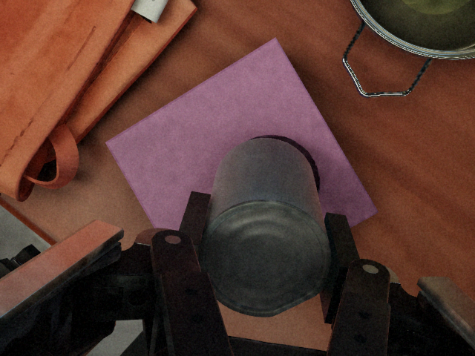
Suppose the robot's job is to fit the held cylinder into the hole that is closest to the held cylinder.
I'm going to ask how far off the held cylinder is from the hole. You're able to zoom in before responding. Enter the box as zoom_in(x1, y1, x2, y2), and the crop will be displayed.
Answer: zoom_in(130, 90, 360, 320)
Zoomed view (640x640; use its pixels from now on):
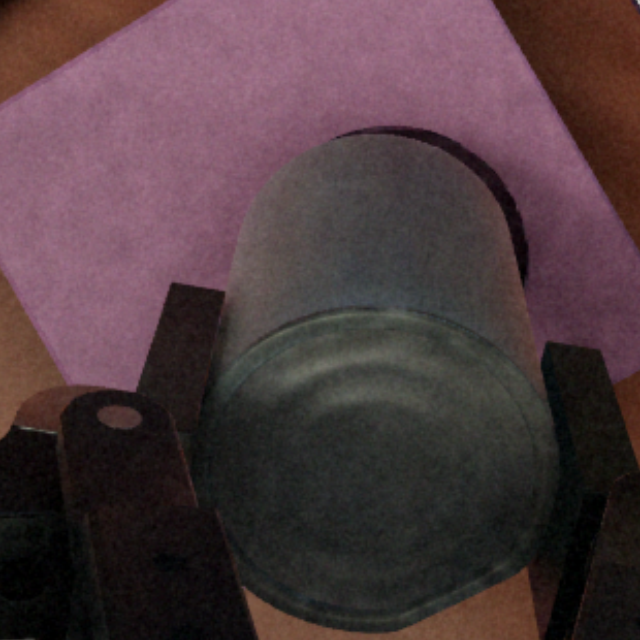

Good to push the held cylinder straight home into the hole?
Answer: Not yet. Swing the held cylinder's rear end 3.8 degrees to the left and 20.1 degrees toward the top of the picture, pivoting on its leading end. Shift the held cylinder 2.0 mm to the right. Then guide it straight in.

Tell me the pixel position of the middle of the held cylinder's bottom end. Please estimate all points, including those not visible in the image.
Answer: (374, 264)

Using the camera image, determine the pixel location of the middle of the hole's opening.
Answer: (390, 263)

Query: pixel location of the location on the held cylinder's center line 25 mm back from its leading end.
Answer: (373, 334)

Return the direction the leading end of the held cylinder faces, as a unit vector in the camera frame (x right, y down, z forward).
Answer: [0.05, -0.38, 0.92]

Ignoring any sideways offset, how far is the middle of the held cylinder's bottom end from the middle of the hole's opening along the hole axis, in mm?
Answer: Hard to tell when looking along the axis: about 0 to 12 mm. A look from the side would help.

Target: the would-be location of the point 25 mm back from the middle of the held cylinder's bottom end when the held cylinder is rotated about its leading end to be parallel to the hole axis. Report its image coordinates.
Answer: (360, 273)

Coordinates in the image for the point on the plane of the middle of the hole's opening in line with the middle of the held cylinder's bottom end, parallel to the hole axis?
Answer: (377, 262)
